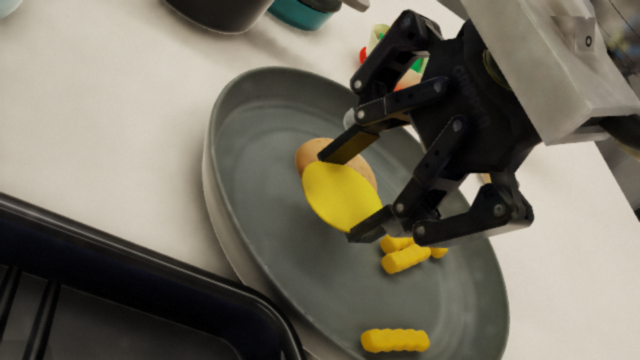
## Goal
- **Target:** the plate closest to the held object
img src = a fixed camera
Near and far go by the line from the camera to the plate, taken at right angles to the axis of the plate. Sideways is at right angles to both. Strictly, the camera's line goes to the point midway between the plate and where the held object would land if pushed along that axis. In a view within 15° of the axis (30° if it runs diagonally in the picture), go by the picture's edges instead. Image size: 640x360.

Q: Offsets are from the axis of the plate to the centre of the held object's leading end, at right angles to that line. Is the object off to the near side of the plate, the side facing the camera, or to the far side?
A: near
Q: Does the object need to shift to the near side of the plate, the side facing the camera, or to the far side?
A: far
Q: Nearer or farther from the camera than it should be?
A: nearer
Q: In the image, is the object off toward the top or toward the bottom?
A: Top
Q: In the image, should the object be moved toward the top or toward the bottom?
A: Bottom
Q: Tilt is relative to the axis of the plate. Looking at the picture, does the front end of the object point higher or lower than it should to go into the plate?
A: higher
